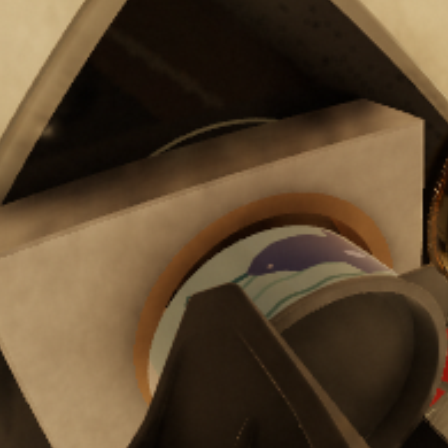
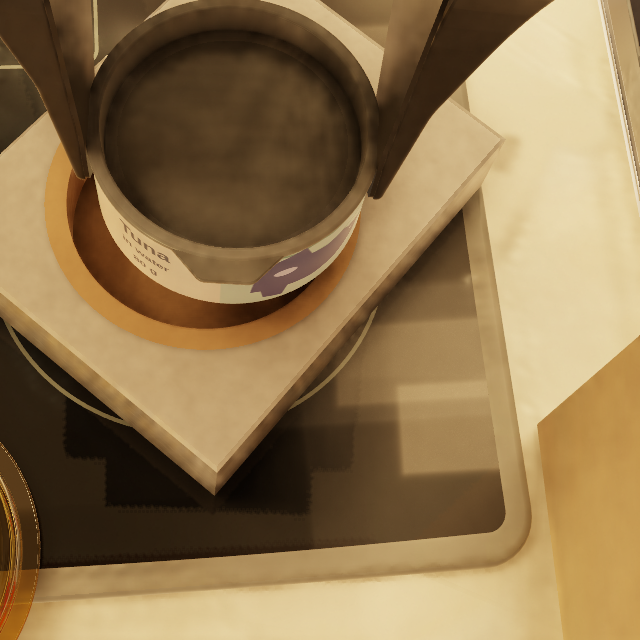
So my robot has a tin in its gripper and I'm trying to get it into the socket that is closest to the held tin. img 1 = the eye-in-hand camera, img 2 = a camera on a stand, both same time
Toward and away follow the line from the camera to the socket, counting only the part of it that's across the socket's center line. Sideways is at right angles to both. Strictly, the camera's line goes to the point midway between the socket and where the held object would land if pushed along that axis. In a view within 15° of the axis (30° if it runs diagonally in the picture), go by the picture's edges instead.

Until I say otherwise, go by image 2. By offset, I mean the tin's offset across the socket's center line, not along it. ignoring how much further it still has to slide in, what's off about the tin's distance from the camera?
it's too far

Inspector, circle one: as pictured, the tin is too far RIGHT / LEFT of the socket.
Right

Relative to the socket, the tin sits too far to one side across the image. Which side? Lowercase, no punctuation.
right

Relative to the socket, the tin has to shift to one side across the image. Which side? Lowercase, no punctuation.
left
